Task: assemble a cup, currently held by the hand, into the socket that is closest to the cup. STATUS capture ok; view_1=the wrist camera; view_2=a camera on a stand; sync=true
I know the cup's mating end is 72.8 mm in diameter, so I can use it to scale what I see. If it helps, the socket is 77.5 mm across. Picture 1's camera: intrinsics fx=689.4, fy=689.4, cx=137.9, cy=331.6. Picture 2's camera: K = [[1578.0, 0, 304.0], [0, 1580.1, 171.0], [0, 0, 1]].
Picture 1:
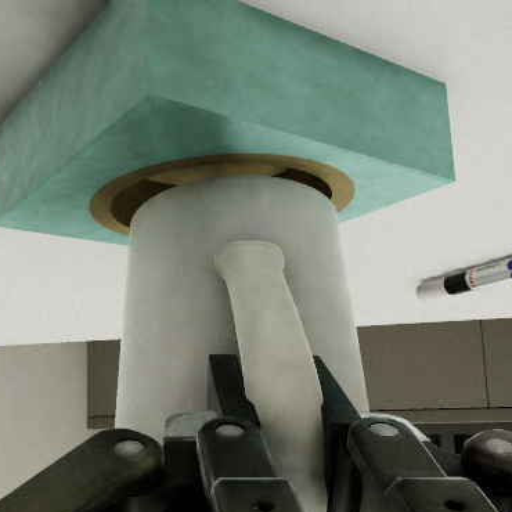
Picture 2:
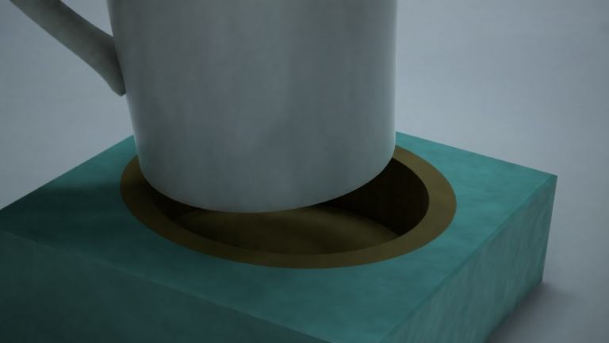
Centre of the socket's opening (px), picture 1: (219, 206)
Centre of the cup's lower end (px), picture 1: (231, 225)
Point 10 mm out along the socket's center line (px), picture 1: (220, 234)
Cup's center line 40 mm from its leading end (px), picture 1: (236, 336)
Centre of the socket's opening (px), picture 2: (288, 188)
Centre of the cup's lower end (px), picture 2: (267, 153)
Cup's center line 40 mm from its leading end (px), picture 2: (255, 17)
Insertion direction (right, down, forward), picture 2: [-0.07, 0.90, 0.42]
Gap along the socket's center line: 9 mm
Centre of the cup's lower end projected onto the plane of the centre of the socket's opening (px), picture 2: (266, 182)
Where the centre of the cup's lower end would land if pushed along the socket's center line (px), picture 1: (230, 200)
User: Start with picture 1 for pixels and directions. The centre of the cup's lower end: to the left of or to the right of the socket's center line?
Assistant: Right
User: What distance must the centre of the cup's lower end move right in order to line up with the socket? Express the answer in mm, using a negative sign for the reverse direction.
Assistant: -4
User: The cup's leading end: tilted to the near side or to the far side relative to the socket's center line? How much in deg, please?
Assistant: Far side, 8 degrees
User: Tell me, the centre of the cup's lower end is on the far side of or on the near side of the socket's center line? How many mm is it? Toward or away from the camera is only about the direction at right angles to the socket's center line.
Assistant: Near side, 6 mm
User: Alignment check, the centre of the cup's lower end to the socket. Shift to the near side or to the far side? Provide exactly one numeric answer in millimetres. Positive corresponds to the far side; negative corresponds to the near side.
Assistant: 6
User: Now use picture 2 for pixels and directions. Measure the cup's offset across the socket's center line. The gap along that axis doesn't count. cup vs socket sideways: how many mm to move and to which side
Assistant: 6 mm, right
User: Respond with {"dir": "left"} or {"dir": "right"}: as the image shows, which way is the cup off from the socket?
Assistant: {"dir": "left"}
